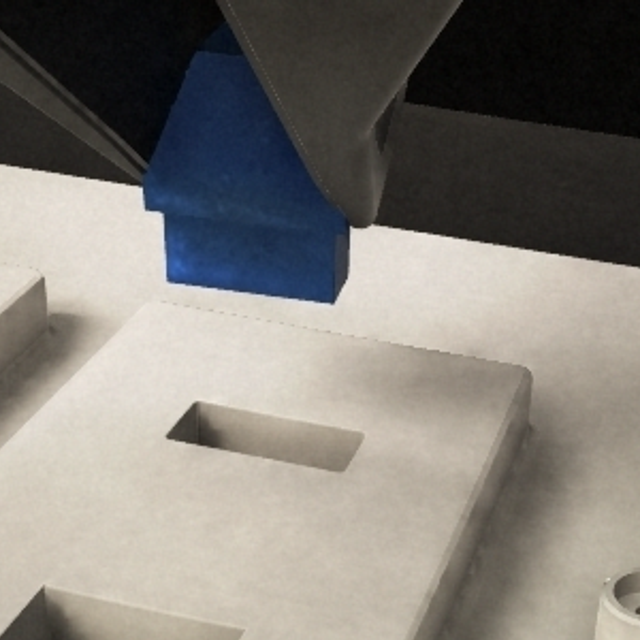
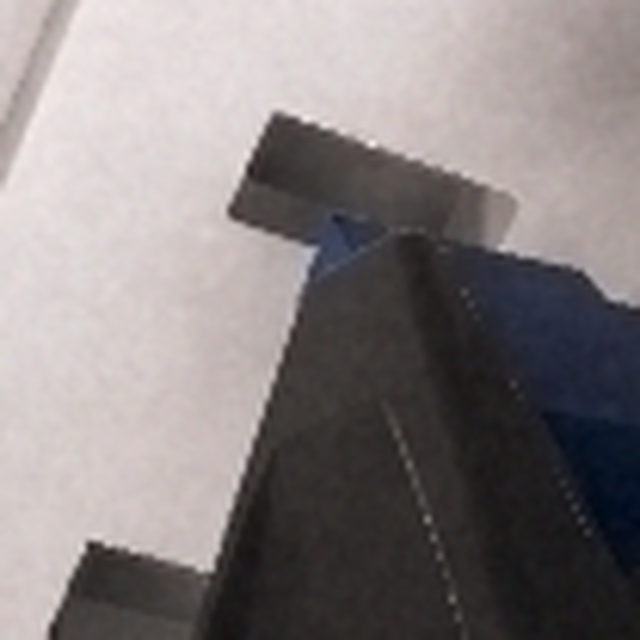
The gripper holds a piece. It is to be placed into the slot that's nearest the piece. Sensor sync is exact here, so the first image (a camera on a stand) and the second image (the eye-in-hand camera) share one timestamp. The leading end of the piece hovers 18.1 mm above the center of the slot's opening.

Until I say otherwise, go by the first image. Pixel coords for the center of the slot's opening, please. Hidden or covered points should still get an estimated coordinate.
[266, 434]
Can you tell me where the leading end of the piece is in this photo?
[258, 279]
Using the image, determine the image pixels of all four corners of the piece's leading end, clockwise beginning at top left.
[186, 254], [348, 276], [334, 305], [167, 282]
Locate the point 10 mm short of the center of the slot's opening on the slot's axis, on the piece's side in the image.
[265, 354]
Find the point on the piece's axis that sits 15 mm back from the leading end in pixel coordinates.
[256, 144]
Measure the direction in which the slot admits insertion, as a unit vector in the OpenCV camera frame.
[-0.05, 0.85, 0.53]
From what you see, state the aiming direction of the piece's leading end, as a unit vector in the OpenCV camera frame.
[-0.05, 0.83, 0.56]
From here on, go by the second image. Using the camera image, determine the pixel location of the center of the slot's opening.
[378, 208]
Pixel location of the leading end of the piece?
[442, 286]
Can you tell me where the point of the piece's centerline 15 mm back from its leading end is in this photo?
[517, 398]
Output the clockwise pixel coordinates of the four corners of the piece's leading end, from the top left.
[328, 212], [583, 269], [549, 355], [297, 304]
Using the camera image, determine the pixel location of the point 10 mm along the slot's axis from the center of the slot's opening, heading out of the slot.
[416, 261]
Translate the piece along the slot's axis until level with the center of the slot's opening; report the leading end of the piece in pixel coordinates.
[370, 188]
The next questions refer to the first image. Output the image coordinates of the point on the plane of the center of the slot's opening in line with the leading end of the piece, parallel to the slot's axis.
[260, 427]
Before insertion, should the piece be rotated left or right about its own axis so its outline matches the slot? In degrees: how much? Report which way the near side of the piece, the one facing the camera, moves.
5.3° left
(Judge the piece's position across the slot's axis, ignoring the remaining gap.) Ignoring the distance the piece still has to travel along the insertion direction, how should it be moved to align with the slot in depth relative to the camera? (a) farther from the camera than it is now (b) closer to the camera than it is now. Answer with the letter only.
b
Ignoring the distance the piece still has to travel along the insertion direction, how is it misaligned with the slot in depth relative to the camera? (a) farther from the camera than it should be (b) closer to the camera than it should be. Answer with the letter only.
a
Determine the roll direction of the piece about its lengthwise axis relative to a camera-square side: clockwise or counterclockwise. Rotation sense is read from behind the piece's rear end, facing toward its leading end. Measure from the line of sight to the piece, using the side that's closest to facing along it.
Clockwise
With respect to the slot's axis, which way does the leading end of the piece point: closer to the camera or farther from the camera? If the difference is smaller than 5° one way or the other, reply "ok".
ok
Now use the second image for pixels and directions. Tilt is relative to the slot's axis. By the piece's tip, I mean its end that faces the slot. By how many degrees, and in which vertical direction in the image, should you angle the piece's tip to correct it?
2.3° down
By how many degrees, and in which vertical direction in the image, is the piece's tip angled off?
2.3° up
